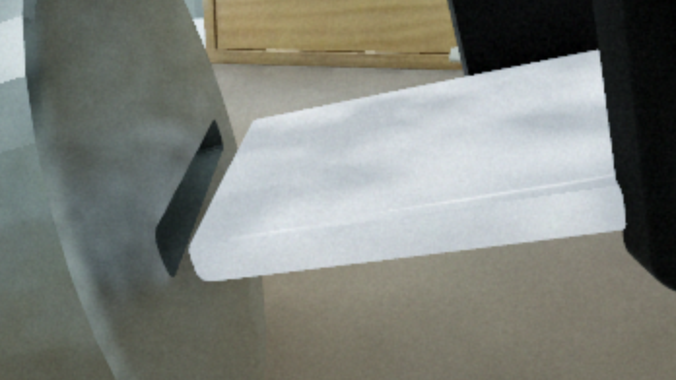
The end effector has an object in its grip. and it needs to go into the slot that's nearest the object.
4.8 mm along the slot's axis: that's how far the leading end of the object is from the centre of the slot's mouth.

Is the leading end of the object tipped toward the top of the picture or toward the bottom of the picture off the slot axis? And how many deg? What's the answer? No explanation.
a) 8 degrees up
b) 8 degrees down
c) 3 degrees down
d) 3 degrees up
d
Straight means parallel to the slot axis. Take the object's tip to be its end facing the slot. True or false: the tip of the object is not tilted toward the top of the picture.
False
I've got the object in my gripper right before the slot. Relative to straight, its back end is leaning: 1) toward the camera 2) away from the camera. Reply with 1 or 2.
1
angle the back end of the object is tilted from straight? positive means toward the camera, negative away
+4°
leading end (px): (230, 180)
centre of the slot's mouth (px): (199, 176)
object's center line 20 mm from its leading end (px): (351, 159)
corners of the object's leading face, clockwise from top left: (249, 119), (256, 145), (196, 289), (181, 246)
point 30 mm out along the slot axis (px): (380, 132)
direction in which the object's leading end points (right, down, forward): [-0.96, 0.16, 0.23]
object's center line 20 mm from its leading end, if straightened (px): (349, 152)
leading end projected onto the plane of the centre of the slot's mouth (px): (203, 187)
